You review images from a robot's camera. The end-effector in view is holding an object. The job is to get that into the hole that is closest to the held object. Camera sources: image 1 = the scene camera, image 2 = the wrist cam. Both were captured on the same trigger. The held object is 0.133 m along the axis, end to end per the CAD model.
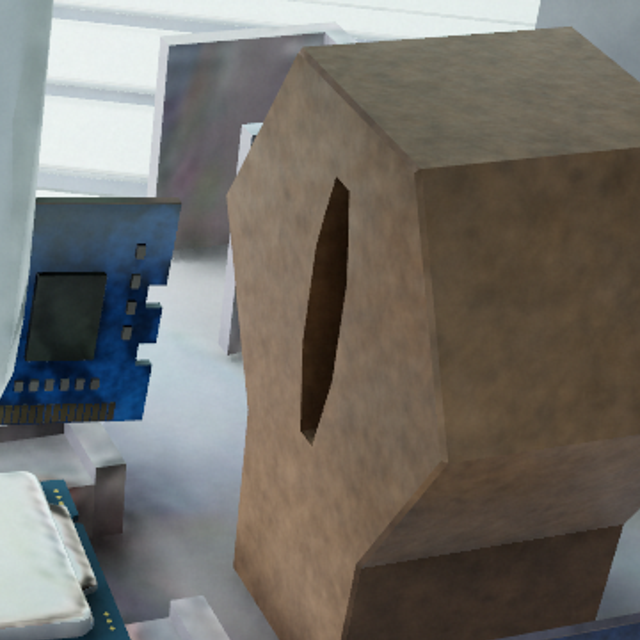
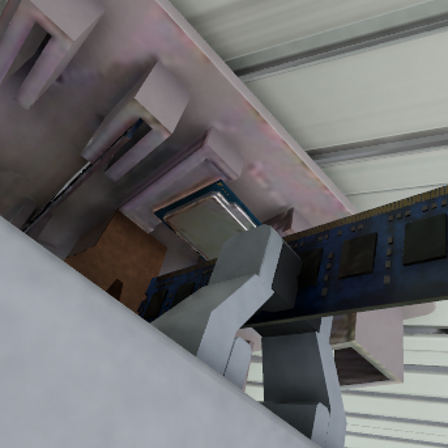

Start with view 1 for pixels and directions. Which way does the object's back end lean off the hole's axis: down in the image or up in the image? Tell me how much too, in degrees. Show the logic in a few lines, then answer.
Leading end at (159, 312)
10 mm back along its center line: (80, 313)
If it were straight, that would be at (80, 321)
The difference has a component of 8.2 px up in the image
At about 8.5 px/mm, that's 8.2 / 8.5 = 1.0 mm
Its back end leans asin(1.0 / 10) = 6° that way, so its leading end points down in the image
=> Up, 6°
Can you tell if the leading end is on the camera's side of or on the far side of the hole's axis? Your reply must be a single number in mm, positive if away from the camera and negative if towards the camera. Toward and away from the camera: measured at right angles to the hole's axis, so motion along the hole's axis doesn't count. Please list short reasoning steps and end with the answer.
View 1: leading end at (159, 312), hole at (323, 315)
View 2: leading end at (139, 310), hole at (104, 314)
Let g be the gap along the axis, d the offset away from view 1's camera, and s the offset downward in view 1
s ≈ -2.8 mm
In view 1 it looks 19.3 mm out along the axis: 0.91 g + 0.41 d = 19.3
In view 2 it looks 12.8 mm out along the axis: 0.54 g + 0.79 d + 0.28 s = 12.8
Solving: g = 19.5 mm, d = 3.9 mm
=> 3.9
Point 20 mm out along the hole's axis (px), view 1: (169, 335)
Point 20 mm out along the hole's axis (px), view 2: (130, 302)
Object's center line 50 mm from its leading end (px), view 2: (232, 288)
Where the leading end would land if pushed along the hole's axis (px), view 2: (113, 320)
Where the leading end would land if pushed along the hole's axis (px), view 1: (308, 294)
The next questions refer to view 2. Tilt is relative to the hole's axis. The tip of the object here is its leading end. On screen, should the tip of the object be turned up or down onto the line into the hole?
down
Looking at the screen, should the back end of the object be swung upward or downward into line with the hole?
upward
